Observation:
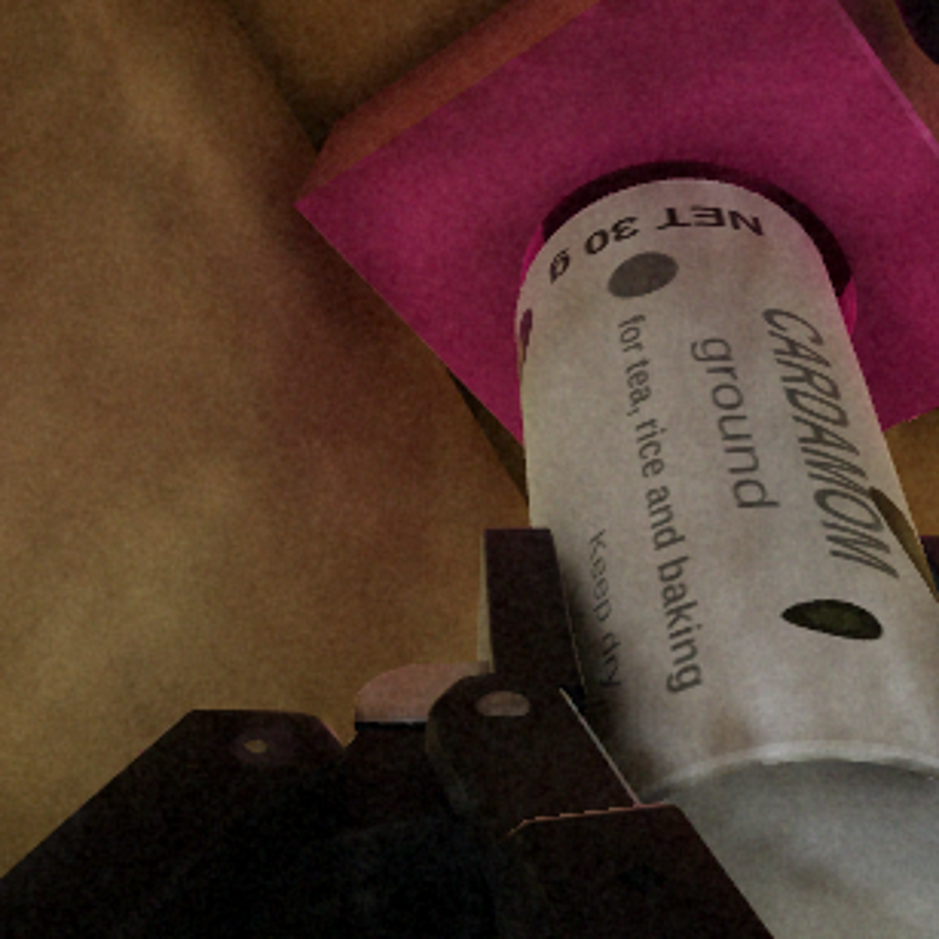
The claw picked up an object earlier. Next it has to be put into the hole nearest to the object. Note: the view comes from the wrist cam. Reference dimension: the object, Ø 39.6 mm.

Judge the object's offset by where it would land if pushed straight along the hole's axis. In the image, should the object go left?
No
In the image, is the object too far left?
Yes
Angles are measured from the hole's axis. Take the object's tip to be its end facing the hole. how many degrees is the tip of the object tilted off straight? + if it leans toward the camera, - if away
-4.5°
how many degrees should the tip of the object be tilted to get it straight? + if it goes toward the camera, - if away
+4.5°
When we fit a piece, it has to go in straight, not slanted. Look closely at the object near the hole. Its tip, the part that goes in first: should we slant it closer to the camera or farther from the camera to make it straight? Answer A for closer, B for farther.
A
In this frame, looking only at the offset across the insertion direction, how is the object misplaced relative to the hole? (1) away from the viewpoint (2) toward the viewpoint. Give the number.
2
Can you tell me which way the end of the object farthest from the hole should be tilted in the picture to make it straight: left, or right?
Left
